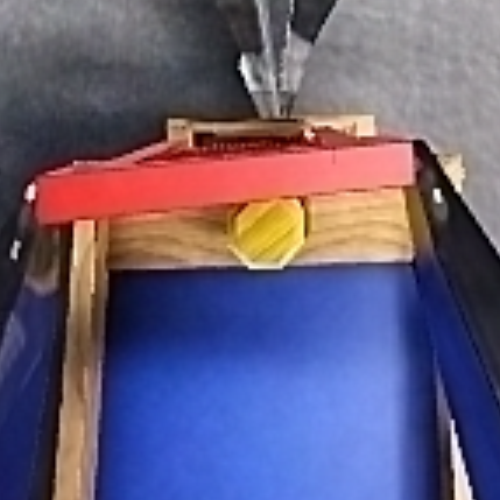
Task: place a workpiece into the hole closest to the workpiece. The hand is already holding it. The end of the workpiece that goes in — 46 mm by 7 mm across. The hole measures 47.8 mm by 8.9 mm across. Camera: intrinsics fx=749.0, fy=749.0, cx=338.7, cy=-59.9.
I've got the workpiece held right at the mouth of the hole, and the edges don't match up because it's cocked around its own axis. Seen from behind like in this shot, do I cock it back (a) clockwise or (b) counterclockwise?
a

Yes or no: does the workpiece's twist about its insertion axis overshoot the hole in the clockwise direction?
No

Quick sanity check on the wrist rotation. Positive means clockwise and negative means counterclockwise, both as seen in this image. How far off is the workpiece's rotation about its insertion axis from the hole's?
-3.9°

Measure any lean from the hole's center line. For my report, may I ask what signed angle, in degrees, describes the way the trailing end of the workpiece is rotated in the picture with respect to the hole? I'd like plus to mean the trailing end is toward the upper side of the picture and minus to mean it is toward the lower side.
-5.0°

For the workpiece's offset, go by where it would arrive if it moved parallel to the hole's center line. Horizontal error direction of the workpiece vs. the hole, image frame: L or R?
L
